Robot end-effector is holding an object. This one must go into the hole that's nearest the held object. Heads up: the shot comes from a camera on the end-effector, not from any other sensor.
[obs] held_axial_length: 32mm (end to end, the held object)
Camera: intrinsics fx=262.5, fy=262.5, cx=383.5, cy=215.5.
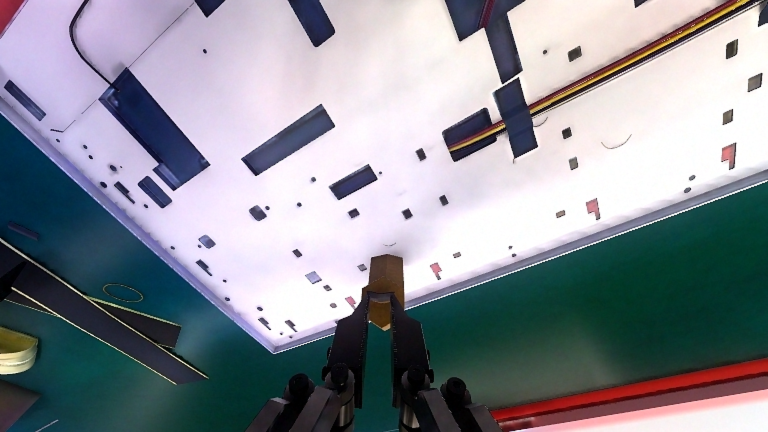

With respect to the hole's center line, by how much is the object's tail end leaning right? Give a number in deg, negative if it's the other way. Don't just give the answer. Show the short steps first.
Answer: Leading end at (379, 300)
30 mm back along its center line: (380, 293)
If it were straight, that would be at (375, 292)
The difference has a component of 5.6 px right
At about 1.83 px/mm, that's 5.6 / 1.83 = 3.1 mm
Its tail end leans asin(3.1 / 30) = 6° that way, so its leading end points left
Answer: +6
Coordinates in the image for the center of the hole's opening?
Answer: (382, 301)
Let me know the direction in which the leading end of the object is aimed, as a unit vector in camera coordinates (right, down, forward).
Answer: [-0.03, 0.43, 0.90]
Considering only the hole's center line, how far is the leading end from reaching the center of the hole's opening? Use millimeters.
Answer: Can't tell exactly when looking along the axis: roughly 0 to 11 mm. A look from the side would settle it.
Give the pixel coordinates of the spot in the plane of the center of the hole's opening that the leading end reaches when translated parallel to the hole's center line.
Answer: (380, 301)
